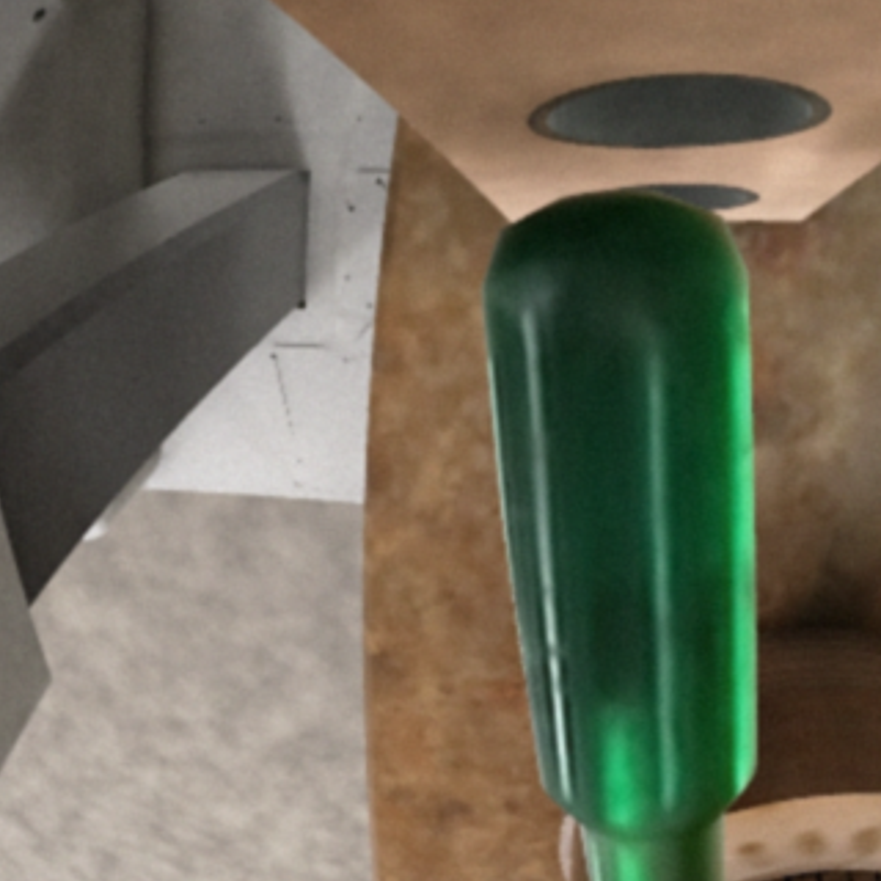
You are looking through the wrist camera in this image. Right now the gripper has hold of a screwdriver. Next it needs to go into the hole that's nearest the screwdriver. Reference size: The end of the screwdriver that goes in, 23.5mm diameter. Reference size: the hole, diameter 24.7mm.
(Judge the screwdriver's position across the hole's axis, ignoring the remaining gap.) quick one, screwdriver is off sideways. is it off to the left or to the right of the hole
to the left
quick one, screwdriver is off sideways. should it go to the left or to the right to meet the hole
to the right
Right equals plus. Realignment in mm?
6.7 mm
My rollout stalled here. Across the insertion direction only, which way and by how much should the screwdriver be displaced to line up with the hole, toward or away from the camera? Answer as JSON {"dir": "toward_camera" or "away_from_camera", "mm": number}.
{"dir": "away_from_camera", "mm": 5.5}
